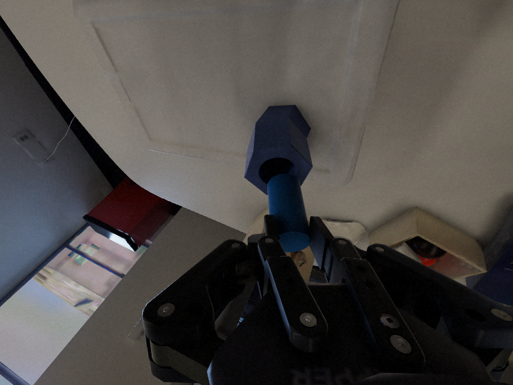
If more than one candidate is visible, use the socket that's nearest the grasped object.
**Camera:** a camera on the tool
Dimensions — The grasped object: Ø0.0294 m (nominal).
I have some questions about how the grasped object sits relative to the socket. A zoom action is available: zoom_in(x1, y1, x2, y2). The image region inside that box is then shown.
zoom_in(230, 150, 360, 280)
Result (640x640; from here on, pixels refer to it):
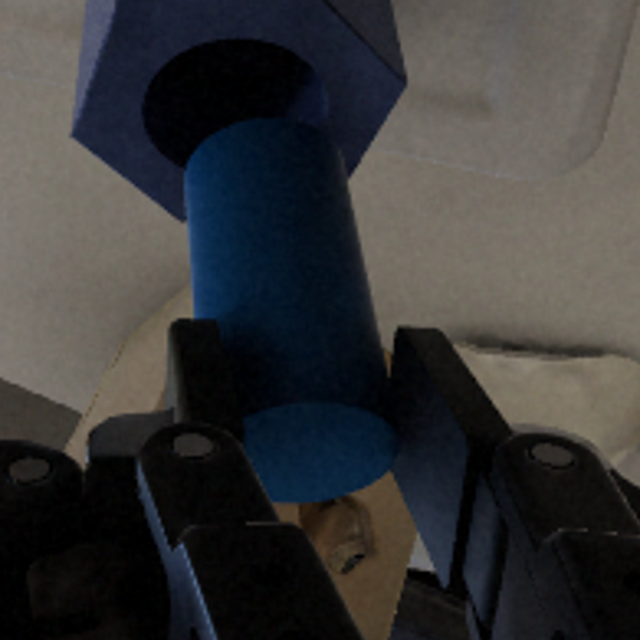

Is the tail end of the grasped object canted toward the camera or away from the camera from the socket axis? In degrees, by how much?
2 deg away

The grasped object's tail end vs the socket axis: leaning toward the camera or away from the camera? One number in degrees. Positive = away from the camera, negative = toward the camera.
+2

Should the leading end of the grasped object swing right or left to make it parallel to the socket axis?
Right

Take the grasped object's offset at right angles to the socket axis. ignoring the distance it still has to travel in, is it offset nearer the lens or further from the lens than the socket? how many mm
further from the lens, 8.0 mm

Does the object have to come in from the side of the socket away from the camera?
Yes
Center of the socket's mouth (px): [234, 112]
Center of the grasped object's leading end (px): [263, 174]
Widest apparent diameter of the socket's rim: 185 px
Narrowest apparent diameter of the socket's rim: 140 px
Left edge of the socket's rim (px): [142, 118]
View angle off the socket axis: 41 deg
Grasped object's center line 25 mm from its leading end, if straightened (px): [270, 277]
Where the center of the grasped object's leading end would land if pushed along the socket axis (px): [261, 143]
